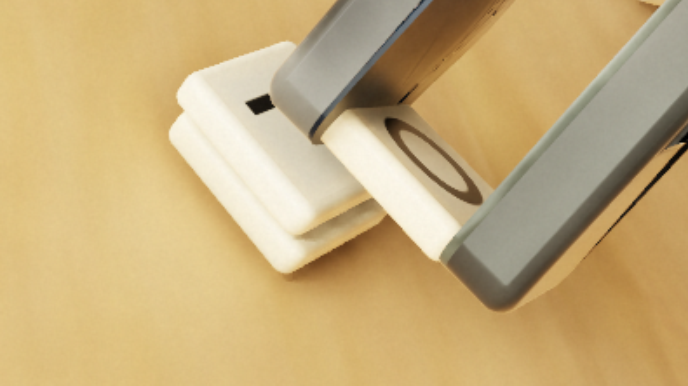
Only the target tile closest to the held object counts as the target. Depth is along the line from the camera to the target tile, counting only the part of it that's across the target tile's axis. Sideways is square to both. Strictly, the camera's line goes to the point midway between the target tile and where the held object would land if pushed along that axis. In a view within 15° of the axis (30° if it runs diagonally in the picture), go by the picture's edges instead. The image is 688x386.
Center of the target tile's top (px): (302, 119)
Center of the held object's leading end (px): (406, 191)
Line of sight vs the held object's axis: 73 degrees
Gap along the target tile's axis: 4 mm
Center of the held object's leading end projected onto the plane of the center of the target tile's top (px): (384, 215)
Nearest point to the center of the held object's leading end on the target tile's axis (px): (322, 95)
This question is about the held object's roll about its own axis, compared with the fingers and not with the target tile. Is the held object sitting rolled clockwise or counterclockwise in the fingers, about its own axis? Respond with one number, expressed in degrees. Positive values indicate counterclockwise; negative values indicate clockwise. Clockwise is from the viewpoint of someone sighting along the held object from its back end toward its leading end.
-7
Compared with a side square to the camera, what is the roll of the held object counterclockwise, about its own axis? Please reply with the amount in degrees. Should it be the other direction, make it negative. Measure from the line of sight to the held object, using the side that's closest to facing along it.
-19
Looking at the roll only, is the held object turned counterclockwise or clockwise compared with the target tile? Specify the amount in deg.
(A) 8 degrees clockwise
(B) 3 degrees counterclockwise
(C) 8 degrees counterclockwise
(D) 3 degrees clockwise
A
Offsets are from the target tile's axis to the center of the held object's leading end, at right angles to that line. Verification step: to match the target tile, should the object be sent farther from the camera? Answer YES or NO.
YES
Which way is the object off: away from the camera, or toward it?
toward
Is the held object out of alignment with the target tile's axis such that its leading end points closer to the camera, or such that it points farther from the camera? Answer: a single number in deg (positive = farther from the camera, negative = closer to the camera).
-17
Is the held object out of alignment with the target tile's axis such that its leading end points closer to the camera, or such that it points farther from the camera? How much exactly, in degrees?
17 degrees closer
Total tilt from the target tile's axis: 17 degrees
